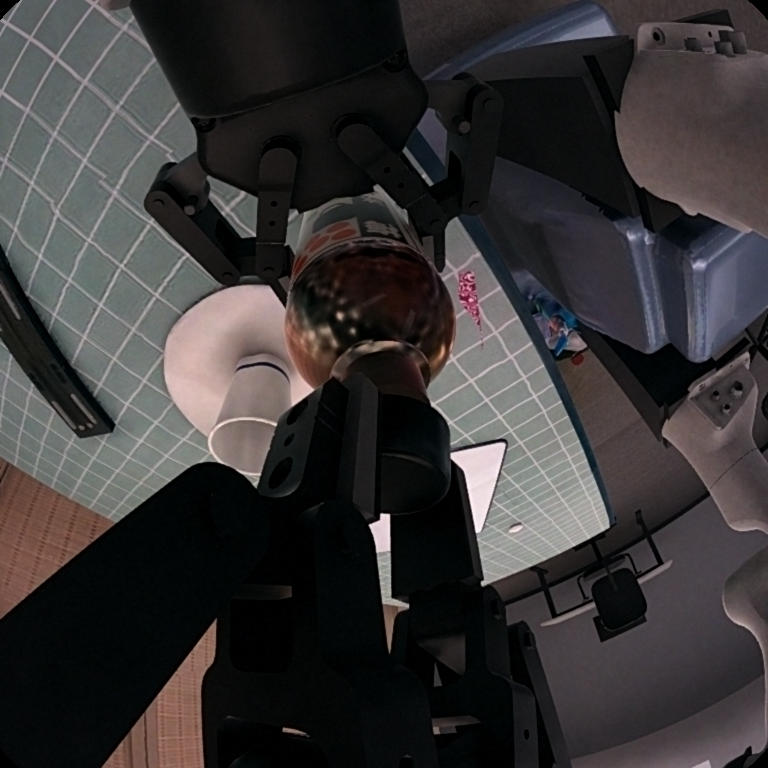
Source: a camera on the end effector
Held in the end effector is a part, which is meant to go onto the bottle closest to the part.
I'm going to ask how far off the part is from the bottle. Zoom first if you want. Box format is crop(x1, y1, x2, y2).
crop(290, 370, 470, 550)
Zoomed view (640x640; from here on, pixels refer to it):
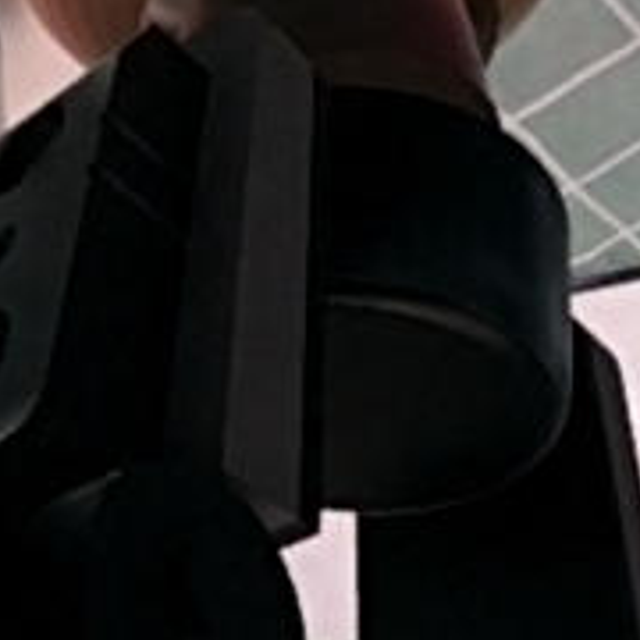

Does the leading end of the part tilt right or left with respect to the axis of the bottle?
Right

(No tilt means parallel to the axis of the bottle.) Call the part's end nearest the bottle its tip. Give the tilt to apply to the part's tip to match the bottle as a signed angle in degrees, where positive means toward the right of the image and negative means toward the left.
-13°

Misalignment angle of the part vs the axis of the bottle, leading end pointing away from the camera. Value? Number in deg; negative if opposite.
3

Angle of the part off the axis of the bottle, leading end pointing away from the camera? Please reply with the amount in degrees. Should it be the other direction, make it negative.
3

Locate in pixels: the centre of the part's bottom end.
(364, 232)

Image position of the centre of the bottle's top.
(347, 169)

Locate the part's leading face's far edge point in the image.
(385, 350)

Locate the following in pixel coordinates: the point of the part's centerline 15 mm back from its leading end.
(345, 401)

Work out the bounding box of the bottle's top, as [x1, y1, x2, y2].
[186, 50, 503, 268]

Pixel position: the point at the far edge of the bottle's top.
(366, 265)

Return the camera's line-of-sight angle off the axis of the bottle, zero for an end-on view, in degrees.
49 degrees

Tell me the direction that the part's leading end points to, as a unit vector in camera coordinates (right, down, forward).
[0.10, -0.67, 0.74]

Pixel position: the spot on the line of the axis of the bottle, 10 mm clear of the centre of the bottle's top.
(367, 270)

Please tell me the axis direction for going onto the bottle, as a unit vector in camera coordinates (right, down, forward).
[-0.14, -0.67, 0.73]

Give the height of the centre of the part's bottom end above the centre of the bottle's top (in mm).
6.3 mm

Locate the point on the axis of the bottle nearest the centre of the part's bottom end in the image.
(359, 231)

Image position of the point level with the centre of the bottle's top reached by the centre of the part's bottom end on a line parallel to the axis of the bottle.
(351, 170)
